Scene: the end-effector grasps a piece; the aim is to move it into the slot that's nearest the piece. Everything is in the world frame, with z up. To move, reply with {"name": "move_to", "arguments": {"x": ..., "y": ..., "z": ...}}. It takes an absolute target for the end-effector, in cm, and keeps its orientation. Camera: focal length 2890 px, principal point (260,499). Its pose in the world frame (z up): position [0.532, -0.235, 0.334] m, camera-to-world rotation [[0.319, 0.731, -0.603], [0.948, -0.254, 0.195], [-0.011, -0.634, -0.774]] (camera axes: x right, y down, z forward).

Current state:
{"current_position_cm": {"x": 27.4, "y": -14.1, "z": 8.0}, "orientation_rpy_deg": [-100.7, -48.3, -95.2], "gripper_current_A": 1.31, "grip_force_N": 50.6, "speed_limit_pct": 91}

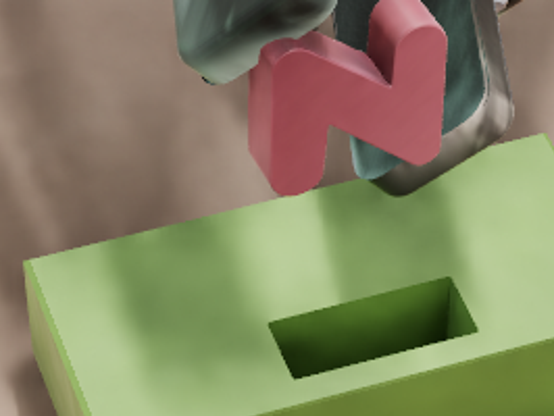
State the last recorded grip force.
50.6 N

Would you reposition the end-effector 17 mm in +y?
{"name": "move_to", "arguments": {"x": 27.4, "y": -12.4, "z": 8.0}}

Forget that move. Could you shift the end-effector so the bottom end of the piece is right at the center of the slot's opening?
{"name": "move_to", "arguments": {"x": 28.1, "y": -13.9, "z": 5.5}}
